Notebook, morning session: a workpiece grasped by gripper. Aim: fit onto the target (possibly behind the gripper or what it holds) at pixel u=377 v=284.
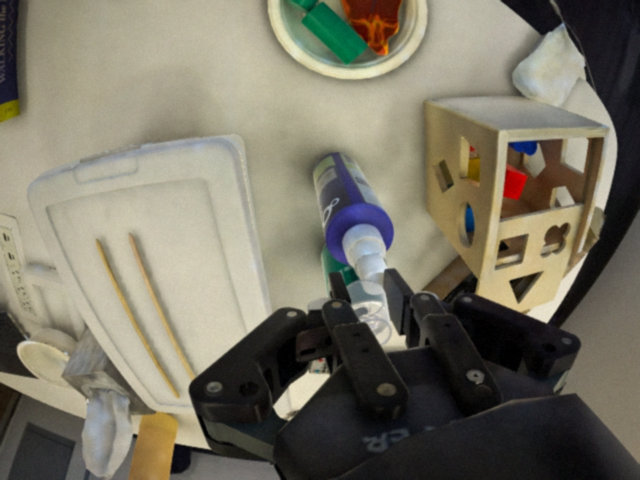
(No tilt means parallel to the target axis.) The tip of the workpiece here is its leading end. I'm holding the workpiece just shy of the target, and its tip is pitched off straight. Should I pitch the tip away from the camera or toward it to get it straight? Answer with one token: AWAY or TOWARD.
TOWARD

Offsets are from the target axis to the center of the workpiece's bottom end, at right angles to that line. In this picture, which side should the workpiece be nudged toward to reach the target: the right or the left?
It should be nudged toward the right.

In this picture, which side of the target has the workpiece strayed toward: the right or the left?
It has strayed toward the left.

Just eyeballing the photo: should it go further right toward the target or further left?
It should go further right.
